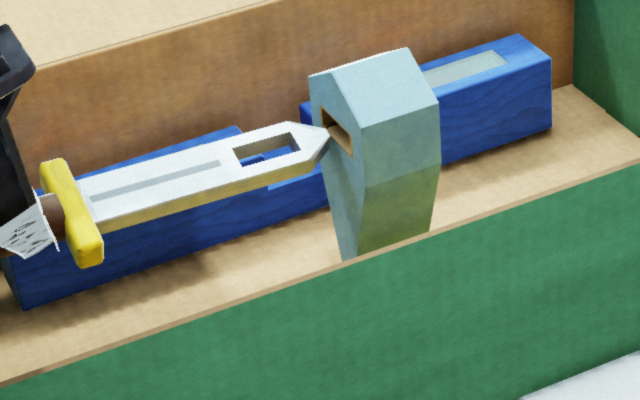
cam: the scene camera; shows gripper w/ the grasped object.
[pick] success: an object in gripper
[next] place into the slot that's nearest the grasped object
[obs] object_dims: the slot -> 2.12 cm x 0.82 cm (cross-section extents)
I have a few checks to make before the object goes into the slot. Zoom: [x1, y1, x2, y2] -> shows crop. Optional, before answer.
[160, 50, 420, 310]
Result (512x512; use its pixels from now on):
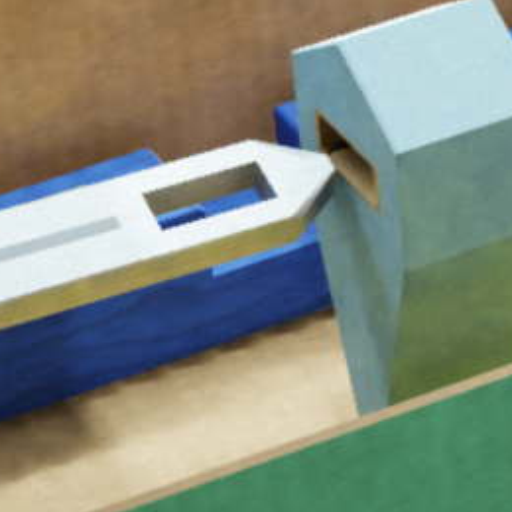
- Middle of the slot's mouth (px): (346, 160)
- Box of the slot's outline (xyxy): [317, 112, 376, 208]
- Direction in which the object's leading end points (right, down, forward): [0.90, -0.27, 0.33]
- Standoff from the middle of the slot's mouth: 0.9 mm
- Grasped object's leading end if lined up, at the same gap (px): (341, 161)
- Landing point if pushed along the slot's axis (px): (336, 172)
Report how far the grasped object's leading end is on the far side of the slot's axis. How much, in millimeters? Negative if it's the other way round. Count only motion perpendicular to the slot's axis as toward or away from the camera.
6.9
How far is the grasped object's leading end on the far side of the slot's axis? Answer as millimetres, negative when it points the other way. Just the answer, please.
6.9
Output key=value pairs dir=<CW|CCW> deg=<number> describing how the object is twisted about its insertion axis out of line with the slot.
dir=CW deg=18
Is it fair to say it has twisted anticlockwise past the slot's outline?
No
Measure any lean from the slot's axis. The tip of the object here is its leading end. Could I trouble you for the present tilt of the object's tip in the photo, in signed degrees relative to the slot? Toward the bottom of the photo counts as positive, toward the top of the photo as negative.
+2°
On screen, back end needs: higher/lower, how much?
Lower, 2°
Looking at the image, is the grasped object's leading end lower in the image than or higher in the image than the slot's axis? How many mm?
Lower, 1.4 mm
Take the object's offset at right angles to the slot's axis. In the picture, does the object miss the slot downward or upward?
It misses downward in the picture.
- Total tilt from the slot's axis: 2°
